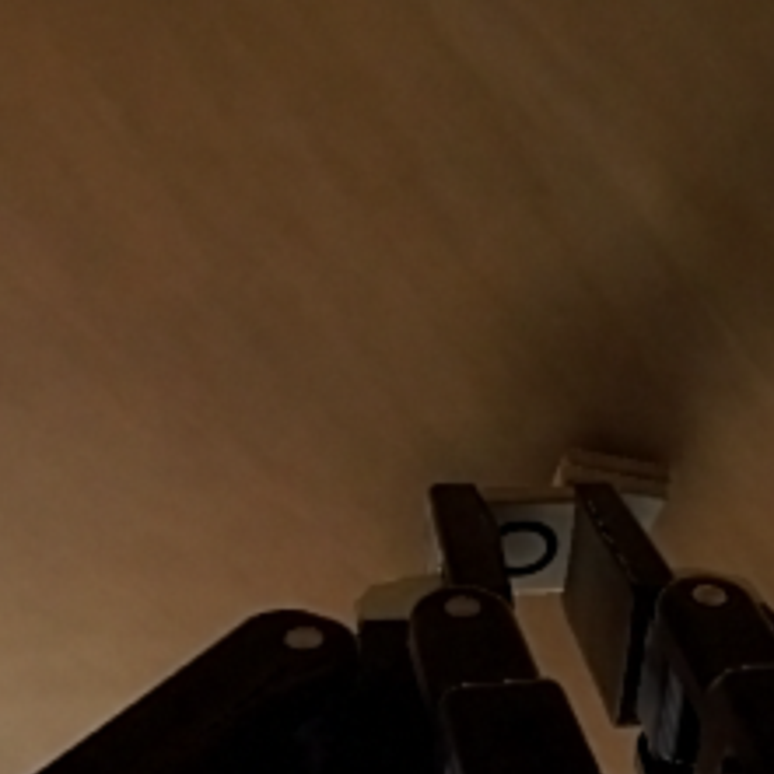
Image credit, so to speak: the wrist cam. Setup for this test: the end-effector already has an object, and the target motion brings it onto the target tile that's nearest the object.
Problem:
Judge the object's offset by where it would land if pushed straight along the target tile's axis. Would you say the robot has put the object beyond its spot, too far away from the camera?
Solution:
No
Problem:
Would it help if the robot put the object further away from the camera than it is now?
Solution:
Yes
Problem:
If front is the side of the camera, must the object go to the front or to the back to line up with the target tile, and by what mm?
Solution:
To the back, 7.2 mm.
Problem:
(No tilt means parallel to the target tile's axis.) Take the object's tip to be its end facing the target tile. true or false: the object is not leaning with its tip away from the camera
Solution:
false
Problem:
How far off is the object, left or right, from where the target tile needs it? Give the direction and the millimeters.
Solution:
12.6 mm left
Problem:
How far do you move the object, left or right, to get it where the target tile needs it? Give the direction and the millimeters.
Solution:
12.6 mm right
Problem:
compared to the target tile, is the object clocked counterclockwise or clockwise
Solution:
counterclockwise
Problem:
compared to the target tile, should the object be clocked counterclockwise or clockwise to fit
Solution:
clockwise
